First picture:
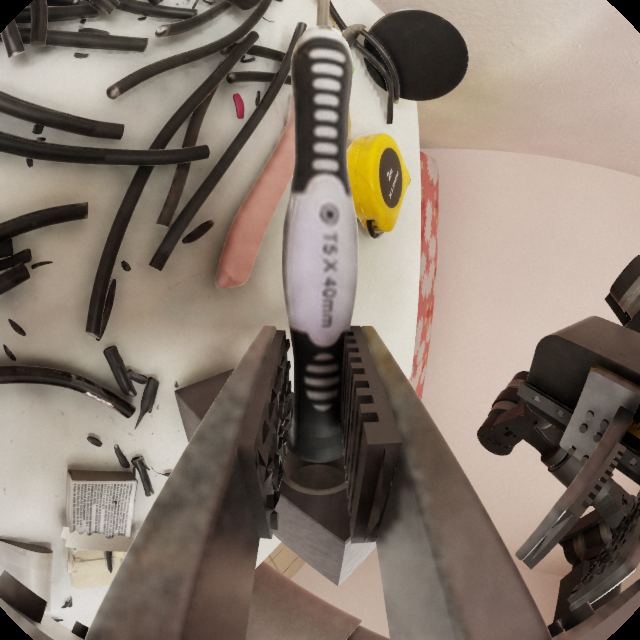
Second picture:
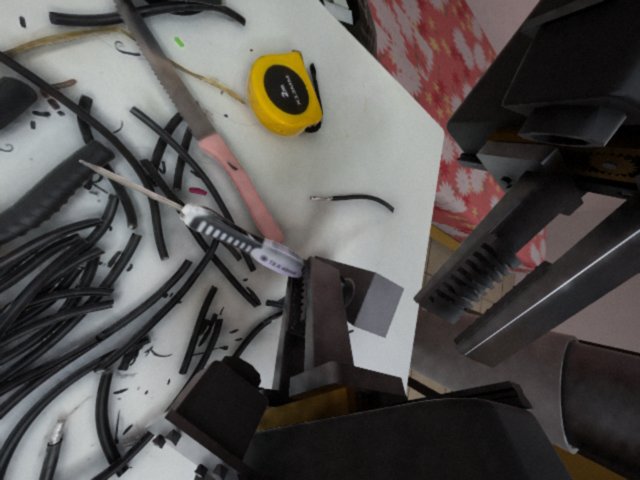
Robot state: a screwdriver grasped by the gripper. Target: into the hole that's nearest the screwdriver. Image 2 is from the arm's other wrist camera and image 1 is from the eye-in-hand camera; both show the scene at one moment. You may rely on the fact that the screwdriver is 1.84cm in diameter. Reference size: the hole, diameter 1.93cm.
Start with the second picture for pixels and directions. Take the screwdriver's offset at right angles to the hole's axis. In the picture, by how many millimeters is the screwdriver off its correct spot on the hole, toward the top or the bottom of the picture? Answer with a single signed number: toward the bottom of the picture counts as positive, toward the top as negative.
-1.8 mm
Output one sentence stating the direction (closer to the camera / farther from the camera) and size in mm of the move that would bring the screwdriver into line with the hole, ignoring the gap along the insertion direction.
Move it 1.7 mm closer to the camera.
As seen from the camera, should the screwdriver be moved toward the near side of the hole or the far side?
near
